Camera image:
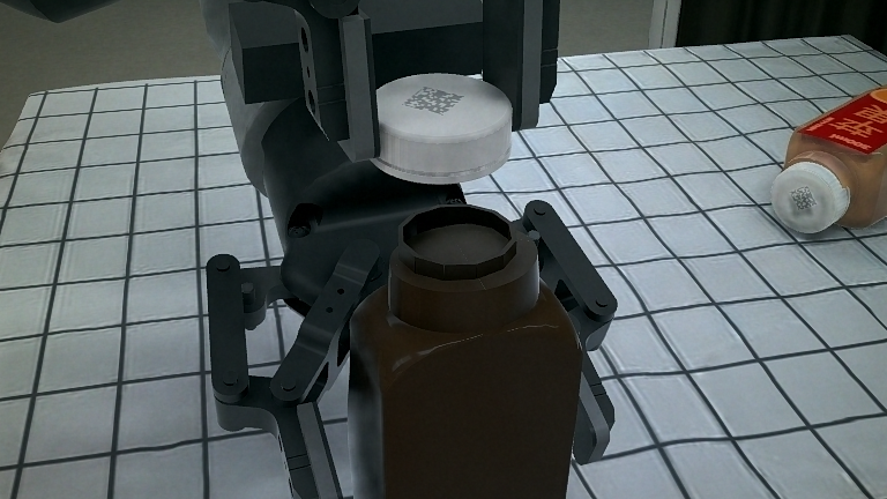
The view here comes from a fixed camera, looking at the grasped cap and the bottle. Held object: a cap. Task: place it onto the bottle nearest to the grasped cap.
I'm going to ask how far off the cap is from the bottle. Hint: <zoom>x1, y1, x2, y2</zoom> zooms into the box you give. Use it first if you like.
<zoom>280, 60, 570, 350</zoom>
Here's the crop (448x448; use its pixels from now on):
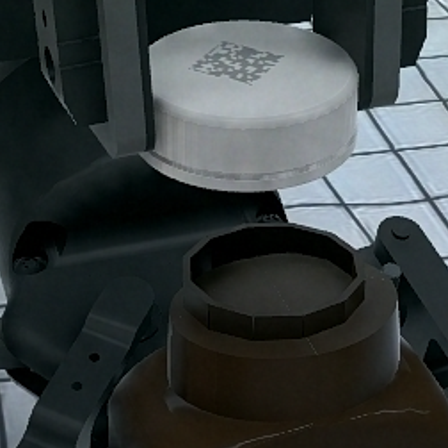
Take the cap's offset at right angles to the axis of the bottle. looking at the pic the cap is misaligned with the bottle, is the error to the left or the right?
to the left
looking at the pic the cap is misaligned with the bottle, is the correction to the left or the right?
to the right
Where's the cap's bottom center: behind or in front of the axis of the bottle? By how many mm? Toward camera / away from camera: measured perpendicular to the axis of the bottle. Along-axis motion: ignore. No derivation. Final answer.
Behind, 6 mm
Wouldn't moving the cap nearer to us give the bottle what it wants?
Yes
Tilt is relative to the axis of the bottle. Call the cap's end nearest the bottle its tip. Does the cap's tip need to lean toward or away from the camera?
It needs to lean toward the camera.
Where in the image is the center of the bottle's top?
[272, 266]
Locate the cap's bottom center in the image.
[245, 133]
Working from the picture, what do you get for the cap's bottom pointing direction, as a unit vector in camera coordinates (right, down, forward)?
[-0.01, 0.81, 0.58]
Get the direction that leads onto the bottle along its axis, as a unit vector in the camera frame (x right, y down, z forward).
[0.00, 0.85, 0.53]
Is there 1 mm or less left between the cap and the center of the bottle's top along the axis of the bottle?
No
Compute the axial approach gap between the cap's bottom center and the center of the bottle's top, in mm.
23 mm
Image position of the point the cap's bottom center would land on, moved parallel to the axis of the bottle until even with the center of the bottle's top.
[245, 250]
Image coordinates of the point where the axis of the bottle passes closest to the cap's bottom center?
[273, 148]
